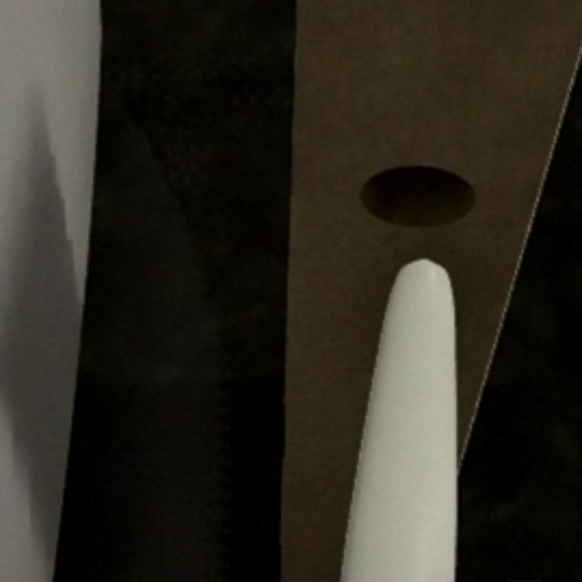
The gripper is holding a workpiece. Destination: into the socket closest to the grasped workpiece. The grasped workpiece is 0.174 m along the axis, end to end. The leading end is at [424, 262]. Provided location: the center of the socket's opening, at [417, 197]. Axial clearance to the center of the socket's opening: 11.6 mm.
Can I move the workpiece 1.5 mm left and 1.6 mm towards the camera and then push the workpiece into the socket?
Not yet. That move goes the wrong way. Tilt the workpiece's back end 5° towards the camera, pivoting on its leading end. Move the workpiece 1.5 mm left and 1.6 mm away from the camera. Then push it straight in.
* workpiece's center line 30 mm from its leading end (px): [404, 495]
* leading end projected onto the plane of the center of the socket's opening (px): [430, 186]
